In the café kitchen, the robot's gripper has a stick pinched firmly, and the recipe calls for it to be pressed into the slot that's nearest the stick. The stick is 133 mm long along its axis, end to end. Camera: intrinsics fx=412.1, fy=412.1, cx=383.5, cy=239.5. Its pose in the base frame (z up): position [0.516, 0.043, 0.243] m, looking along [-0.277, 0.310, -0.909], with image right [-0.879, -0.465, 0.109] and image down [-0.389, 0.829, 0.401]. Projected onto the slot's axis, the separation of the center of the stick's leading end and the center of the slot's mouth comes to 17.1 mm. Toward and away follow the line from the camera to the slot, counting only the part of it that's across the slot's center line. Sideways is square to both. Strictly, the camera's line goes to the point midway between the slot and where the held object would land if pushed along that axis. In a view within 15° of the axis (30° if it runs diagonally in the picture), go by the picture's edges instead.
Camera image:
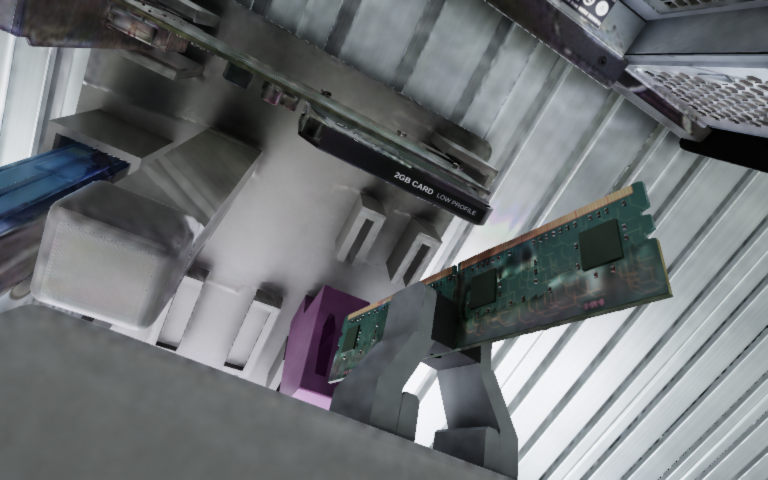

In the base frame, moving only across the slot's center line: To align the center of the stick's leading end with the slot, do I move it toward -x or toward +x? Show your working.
Move to the right ≈ -5.8 mm, along [-0.89, 0.18, 0.42]
Move further from the camera ≈ 9.7 mm, along [-0.45, -0.35, -0.82]
x: -5.8 × -0.89 + 9.7 × -0.45 = 0.8 mm
Answer: +x
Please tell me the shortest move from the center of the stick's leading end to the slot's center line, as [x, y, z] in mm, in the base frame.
[0.8, -4.5, -10.4]
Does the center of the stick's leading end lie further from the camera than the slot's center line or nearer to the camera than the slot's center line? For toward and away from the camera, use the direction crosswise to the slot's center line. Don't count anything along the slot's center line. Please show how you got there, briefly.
Leading end at (338, 348), slot at (326, 342)
Gap along the axis ≈ 17.1 mm
Pushed straight in, it lands at (323, 364)
Its miss has a component of 17.7 px nearer to the camera
Scale that way ≈ 1.82 px/mm
Offset = 17.7 / 1.82 = 9.7 mm
Answer: nearer
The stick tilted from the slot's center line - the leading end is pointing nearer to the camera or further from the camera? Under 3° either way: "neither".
further
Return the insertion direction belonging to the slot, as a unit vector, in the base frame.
[0.00, 0.92, -0.40]
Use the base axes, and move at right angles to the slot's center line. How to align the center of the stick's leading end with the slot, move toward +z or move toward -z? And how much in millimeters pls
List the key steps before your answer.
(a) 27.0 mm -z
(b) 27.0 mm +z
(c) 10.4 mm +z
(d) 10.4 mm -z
Move to the right ≈ -5.8 mm, along [-0.89, 0.18, 0.42]
Move further from the camera ≈ 9.7 mm, along [-0.45, -0.35, -0.82]
z: -5.8 × 0.42 + 9.7 × -0.82 = -10.4 mm
Answer: d
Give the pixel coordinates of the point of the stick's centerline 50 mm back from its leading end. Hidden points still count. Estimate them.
(409, 322)
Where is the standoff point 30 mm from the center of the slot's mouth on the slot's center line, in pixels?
(352, 312)
